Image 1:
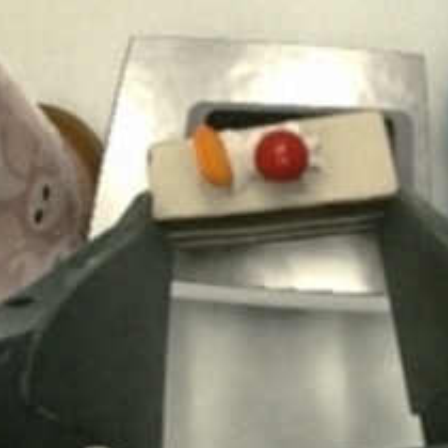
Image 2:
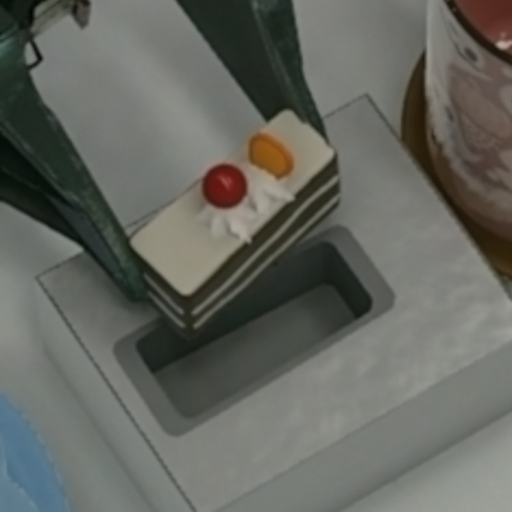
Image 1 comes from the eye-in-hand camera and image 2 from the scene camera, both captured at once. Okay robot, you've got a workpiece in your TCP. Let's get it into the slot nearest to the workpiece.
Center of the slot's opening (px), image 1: [299, 150]
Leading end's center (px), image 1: [270, 206]
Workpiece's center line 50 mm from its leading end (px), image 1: [270, 140]
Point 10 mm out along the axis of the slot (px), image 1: [300, 138]
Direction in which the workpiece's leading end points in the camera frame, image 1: [-0.05, 0.41, 0.91]
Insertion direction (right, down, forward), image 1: [-0.03, 0.39, 0.92]
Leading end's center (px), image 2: [237, 246]
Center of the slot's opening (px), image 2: [255, 326]
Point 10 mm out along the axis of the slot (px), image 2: [255, 312]
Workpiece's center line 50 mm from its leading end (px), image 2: [234, 176]
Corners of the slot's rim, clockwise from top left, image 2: [130, 343], [326, 232], [381, 311], [184, 423]
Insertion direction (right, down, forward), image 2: [-0.07, 0.40, 0.91]
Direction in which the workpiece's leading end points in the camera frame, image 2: [-0.06, 0.37, 0.93]
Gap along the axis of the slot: 6.1 mm
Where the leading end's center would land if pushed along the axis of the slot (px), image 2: [238, 255]
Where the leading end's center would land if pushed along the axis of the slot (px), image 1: [270, 211]
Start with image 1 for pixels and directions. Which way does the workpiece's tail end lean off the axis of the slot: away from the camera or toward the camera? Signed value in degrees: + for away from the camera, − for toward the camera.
1
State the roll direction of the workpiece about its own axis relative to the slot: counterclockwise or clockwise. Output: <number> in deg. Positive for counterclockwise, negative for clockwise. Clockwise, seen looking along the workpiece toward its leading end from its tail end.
12
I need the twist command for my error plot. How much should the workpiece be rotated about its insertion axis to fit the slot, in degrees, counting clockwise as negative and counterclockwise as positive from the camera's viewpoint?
-12°
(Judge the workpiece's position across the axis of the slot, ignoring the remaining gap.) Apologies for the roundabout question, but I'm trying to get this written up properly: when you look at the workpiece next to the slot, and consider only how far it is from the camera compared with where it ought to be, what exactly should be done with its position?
Move it farther from the camera
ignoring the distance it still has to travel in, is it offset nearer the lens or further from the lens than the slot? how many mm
nearer the lens, 22.5 mm
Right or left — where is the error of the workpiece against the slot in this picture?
Left
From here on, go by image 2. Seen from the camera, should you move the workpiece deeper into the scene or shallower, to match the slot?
Shallower
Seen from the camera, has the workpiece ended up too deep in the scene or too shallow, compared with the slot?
Too deep
